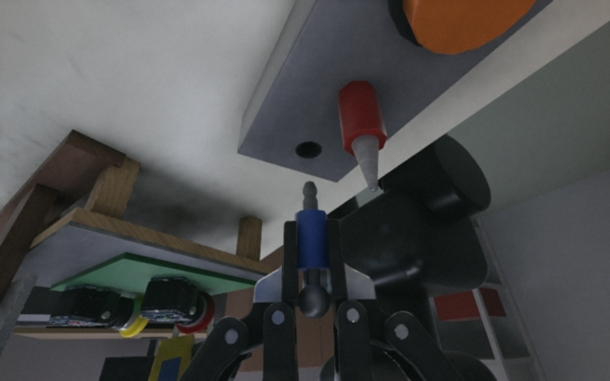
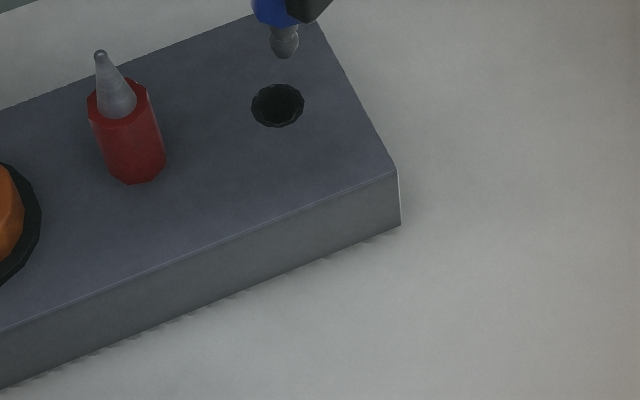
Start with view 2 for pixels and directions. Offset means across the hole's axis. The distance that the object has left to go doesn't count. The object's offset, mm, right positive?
4.4 mm
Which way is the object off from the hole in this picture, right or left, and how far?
Right, 4.4 mm
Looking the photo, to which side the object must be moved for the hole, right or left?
Left
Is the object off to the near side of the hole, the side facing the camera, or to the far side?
far
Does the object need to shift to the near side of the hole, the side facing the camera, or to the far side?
near
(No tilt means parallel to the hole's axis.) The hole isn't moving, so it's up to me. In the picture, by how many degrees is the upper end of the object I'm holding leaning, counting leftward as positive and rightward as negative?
-6°
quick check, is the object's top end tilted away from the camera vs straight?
yes
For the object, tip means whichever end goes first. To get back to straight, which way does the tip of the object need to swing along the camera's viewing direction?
Away from the camera
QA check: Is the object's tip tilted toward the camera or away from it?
The tip is tilted 6° toward the camera.
